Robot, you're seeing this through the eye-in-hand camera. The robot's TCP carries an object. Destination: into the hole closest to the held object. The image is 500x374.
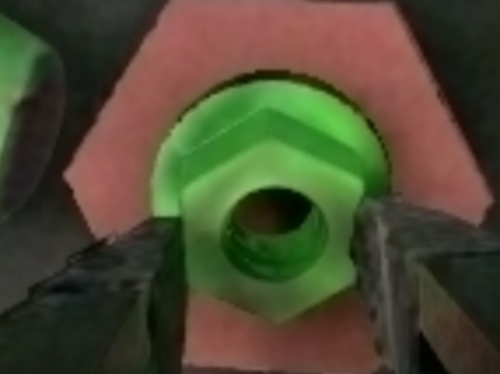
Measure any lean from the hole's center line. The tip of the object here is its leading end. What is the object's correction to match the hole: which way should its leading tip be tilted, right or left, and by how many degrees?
Right, 8.8 degrees
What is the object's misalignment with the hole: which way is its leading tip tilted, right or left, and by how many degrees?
Left, 8.8 degrees
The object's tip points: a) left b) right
a
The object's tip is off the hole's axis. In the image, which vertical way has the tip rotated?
Up
